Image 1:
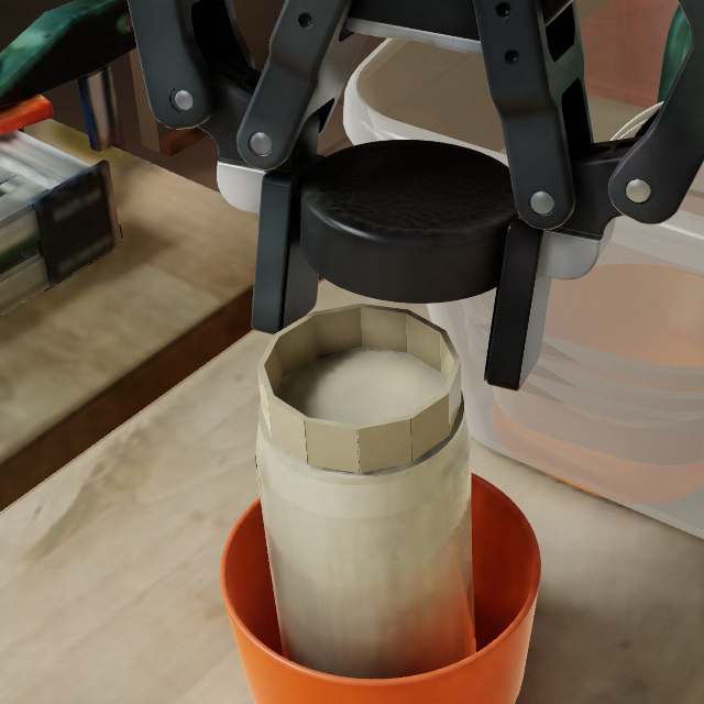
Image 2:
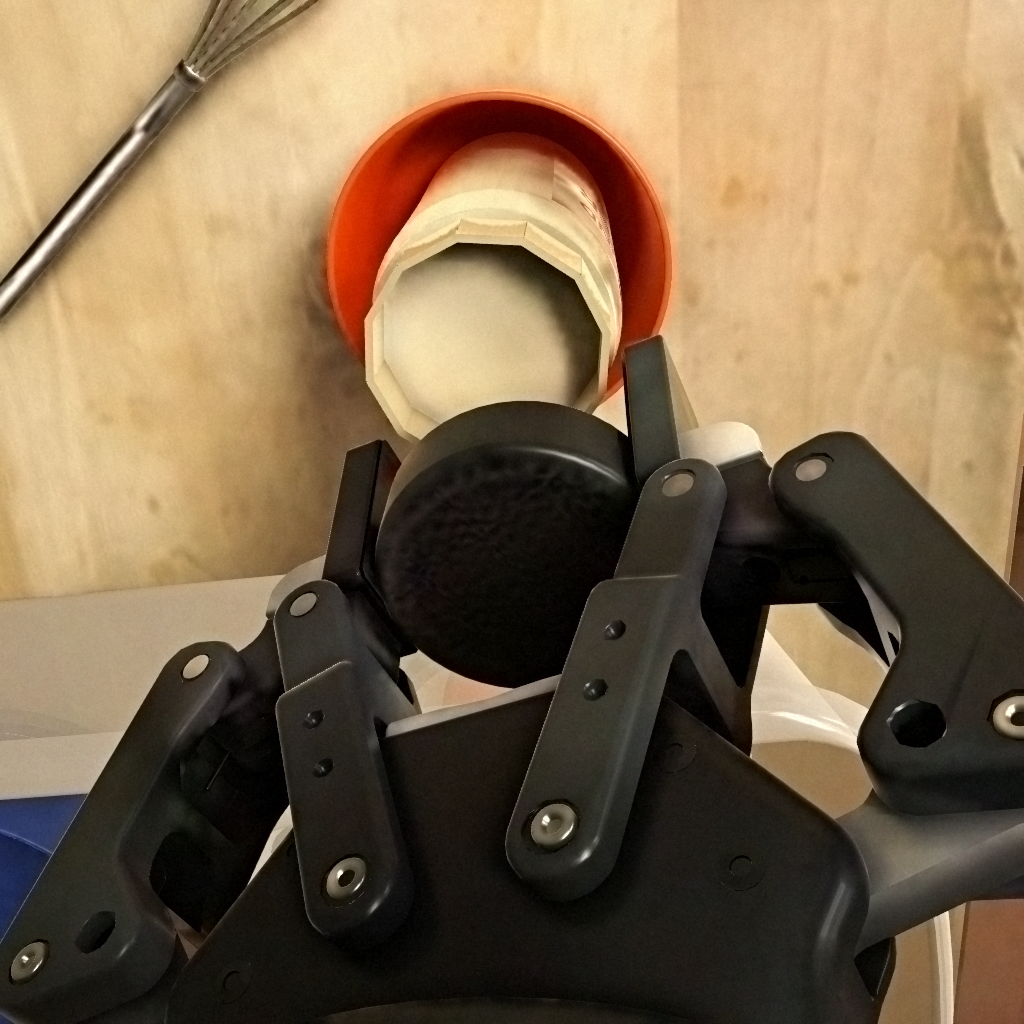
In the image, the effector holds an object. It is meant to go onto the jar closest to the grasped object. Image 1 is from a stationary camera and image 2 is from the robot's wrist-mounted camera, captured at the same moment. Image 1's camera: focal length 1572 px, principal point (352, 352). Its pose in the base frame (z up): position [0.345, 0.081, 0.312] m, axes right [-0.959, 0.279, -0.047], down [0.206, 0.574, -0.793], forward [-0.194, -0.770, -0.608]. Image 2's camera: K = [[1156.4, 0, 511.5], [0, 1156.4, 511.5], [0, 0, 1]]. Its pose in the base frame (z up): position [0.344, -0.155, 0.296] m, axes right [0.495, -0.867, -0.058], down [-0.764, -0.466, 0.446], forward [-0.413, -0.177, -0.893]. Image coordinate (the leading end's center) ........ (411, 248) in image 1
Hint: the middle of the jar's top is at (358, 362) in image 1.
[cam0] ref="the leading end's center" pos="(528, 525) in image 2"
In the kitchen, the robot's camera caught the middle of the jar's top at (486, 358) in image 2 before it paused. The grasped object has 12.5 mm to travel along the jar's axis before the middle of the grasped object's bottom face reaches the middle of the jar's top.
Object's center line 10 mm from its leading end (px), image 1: (414, 207)
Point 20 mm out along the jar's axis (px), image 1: (354, 285)
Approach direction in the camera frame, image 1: [0.05, 0.79, 0.61]
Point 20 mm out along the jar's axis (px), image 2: (476, 400)
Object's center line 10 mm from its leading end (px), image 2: (525, 560)
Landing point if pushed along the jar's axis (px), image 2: (531, 493)
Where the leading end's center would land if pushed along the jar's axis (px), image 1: (412, 295)
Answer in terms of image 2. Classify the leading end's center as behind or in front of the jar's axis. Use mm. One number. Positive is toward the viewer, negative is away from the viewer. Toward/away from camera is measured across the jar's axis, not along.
-24
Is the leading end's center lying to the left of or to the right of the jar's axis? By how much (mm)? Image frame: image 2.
11 mm right
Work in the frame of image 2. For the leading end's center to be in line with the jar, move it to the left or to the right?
Left
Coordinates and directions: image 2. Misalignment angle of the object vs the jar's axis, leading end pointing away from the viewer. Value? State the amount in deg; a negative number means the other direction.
-7
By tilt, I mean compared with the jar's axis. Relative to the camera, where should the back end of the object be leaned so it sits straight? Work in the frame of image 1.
Toward the camera
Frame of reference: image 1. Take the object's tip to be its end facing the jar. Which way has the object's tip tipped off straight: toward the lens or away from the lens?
Toward the lens, by 5°.
